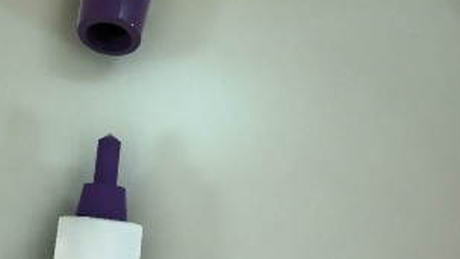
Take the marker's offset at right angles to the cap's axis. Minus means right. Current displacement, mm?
-4.4 mm
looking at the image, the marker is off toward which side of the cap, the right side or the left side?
the right side
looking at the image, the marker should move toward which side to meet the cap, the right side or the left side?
the left side
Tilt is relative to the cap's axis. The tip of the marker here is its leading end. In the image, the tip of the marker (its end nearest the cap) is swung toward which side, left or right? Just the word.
left
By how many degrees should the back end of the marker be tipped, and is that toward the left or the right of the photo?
4°, toward the left.
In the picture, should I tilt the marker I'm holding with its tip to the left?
No
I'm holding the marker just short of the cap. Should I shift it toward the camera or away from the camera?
I should shift it away from the camera.
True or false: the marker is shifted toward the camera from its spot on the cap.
True
